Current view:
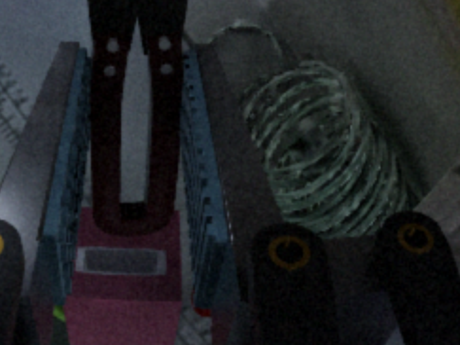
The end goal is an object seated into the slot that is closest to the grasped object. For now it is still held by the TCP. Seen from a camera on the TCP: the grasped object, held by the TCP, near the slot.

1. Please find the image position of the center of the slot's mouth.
[121, 261]
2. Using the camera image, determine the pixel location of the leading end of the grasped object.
[131, 227]
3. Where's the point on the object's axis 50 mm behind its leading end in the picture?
[135, 96]
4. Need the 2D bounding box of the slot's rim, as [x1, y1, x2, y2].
[82, 248, 158, 273]
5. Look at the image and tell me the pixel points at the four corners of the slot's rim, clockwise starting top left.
[85, 248], [158, 251], [158, 273], [82, 270]
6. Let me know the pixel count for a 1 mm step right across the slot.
3.0
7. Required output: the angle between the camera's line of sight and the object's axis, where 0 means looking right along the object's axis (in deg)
41.5°
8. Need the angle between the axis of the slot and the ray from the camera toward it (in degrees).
33.3°
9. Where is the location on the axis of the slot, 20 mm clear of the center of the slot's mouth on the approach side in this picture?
[121, 226]
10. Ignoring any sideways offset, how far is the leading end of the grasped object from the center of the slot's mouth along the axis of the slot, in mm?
19.7 mm
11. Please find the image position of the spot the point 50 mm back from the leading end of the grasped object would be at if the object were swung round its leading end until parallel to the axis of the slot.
[134, 105]
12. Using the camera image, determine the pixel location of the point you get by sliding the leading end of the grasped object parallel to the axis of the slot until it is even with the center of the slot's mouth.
[130, 261]
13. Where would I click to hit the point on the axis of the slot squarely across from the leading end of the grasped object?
[121, 227]
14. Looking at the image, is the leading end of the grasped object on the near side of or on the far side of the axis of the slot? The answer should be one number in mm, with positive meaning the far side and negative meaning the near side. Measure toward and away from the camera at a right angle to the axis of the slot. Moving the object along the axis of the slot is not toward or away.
-0.1
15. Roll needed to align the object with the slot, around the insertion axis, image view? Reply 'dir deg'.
cw 6.9
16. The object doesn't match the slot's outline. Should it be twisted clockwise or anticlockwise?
clockwise
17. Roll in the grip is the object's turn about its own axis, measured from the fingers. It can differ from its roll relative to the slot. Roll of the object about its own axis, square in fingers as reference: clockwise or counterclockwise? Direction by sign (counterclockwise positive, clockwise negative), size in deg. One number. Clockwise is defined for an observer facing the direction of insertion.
5.8
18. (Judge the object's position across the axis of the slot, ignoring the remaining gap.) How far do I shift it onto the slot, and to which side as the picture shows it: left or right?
3.3 mm to the left
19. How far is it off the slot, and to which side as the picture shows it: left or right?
3.3 mm to the right
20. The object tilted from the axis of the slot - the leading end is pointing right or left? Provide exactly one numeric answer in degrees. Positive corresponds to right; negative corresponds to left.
-0.3
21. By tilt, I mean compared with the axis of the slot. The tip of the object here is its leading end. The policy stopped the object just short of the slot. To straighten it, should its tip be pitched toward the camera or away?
Its tip should be pitched away from the camera.
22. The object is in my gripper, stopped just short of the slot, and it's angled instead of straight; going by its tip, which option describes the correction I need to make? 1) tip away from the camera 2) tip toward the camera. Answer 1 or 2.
1
